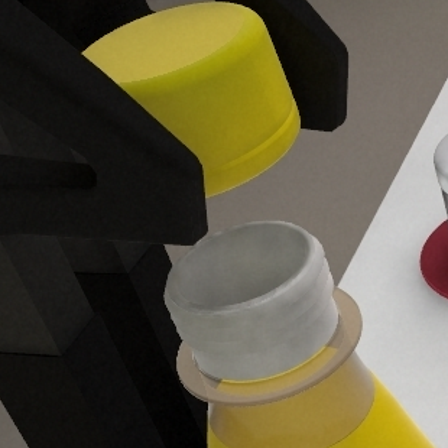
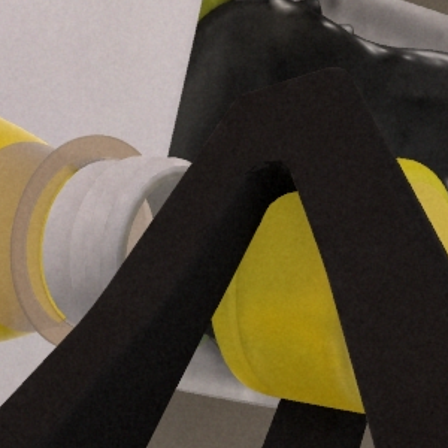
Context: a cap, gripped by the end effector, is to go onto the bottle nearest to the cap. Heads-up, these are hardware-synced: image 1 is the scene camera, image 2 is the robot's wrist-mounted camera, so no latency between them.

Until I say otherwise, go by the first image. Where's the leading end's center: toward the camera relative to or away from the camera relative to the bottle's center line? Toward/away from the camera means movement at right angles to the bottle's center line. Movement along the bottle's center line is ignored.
away

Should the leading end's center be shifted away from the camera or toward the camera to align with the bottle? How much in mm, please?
2.4 mm toward

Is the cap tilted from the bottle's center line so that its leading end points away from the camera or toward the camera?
toward

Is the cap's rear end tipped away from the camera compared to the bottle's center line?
yes
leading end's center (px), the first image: [203, 152]
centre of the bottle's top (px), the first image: [240, 264]
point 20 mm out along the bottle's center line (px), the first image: [199, 157]
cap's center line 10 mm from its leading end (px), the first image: [180, 92]
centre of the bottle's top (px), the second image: [179, 254]
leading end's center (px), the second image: [284, 270]
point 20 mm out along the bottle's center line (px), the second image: [299, 270]
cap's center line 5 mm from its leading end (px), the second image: [317, 275]
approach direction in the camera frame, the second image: [-0.82, -0.09, 0.57]
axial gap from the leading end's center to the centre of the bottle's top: 19.3 mm
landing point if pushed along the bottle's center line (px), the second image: [167, 255]
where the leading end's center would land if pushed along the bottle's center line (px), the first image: [242, 255]
